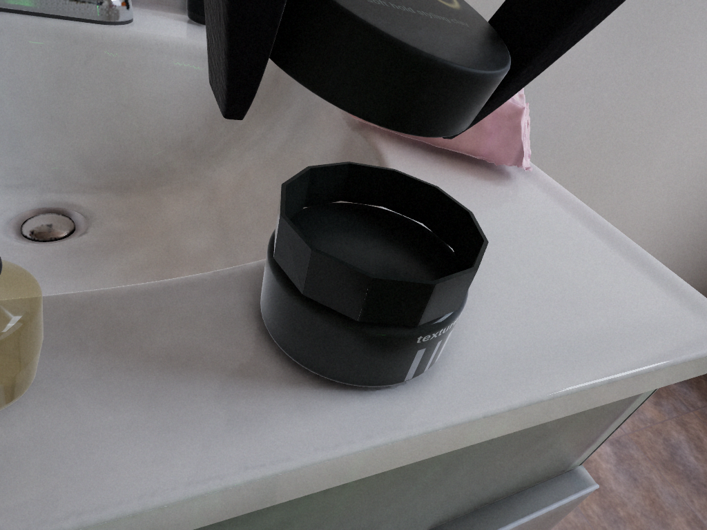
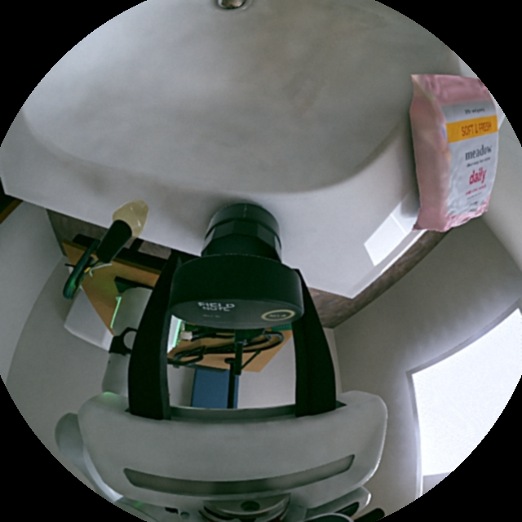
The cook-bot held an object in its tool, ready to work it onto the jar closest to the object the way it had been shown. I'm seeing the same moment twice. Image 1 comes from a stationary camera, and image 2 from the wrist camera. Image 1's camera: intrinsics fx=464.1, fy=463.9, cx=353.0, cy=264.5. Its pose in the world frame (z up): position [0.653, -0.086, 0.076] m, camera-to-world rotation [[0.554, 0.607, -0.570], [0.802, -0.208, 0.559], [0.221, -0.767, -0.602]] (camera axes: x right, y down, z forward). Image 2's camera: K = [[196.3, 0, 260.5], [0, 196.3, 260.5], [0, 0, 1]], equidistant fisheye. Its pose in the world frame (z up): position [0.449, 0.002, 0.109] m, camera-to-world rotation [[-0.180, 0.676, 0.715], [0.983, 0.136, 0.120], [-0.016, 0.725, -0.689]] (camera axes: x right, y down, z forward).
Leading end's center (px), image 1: [363, 55]
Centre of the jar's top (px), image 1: [384, 212]
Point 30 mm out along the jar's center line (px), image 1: [413, 119]
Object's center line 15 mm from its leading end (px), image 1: [387, 4]
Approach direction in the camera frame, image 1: [-0.22, 0.77, 0.60]
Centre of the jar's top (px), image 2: [240, 265]
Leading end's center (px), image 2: [236, 285]
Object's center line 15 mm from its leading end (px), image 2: [235, 310]
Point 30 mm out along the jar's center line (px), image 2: [236, 297]
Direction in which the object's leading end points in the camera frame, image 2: [-0.03, -0.88, 0.48]
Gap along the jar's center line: 38.0 mm
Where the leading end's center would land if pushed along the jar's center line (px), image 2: [241, 242]
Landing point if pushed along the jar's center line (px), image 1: [336, 172]

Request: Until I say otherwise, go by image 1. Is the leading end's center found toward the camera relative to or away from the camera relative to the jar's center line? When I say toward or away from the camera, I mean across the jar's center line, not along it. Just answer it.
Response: Away

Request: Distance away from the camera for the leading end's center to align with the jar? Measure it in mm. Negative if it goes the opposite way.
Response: -17.6

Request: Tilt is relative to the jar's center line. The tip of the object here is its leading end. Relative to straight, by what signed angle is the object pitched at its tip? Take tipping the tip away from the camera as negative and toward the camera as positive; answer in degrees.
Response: -7°

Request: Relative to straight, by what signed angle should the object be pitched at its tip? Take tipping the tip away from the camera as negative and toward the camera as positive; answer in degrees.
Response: +7°

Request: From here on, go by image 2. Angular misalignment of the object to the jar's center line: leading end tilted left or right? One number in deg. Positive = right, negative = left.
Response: -5

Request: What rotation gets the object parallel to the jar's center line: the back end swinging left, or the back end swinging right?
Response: Left
